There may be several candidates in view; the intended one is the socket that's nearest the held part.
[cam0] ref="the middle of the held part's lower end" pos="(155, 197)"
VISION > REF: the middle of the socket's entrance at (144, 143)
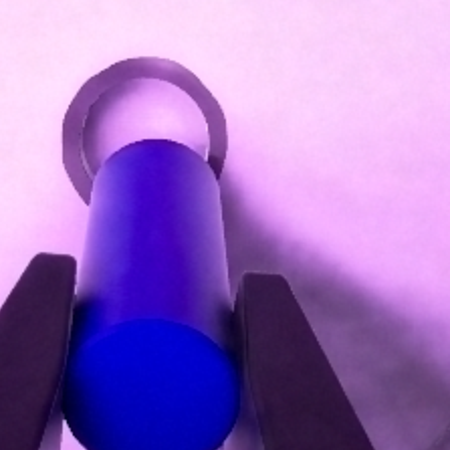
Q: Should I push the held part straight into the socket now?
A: No. Swing the held part's tail end 15° up in the image, pivoting on its leading end. Move the held part 1.6 mm left and 6.3 mm up in the image. Then guide it straight in.
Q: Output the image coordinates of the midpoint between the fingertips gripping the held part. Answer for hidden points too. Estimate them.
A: (142, 293)
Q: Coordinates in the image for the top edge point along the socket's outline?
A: (144, 77)
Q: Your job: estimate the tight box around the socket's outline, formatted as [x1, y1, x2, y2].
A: [78, 78, 208, 208]
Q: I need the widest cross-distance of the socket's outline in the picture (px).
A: 131 px
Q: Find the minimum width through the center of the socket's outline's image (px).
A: 128 px
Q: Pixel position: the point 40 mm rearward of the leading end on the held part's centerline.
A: (152, 350)
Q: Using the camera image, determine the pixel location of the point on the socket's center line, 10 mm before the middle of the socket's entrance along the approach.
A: (142, 149)
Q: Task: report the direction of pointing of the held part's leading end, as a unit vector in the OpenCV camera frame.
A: [0.04, -0.39, 0.92]
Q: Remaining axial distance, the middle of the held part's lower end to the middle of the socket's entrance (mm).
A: Unclear from nearly end-on: about 0 to 16 mm. A look from the side would settle it.
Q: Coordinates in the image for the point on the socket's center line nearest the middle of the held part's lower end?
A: (143, 147)
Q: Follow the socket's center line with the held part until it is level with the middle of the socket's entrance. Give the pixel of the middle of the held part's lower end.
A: (155, 191)
